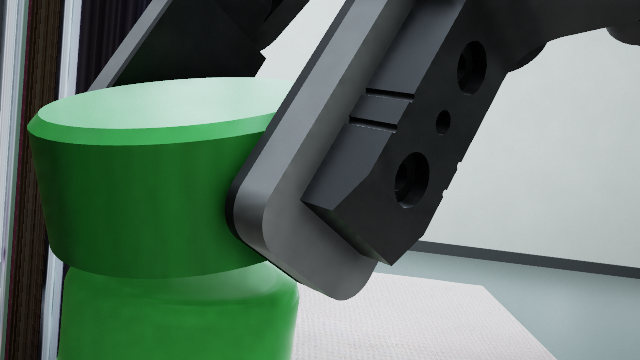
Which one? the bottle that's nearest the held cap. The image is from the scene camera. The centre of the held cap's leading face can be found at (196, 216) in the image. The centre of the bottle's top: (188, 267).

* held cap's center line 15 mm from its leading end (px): (185, 115)
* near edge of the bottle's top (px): (183, 308)
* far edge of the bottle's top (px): (192, 238)
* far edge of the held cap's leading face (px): (197, 176)
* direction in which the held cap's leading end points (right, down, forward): [0.04, 0.95, 0.31]
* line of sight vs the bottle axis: 72 deg
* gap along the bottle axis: 8 mm
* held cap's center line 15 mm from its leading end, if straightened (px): (208, 114)
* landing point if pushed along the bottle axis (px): (190, 268)
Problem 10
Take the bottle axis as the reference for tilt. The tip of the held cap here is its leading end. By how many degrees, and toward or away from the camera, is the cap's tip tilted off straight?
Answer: 8 degrees, away from the camera.
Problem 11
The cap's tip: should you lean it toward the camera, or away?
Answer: toward
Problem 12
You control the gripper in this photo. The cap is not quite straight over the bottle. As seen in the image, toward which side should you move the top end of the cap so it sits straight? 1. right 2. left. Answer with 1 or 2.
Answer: 1
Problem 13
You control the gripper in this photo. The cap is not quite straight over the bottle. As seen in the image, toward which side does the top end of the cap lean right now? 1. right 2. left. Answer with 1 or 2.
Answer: 2
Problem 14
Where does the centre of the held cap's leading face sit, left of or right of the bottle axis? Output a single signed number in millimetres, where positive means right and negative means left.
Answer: 0
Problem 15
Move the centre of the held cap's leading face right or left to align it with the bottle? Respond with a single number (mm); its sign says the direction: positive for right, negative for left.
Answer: 0
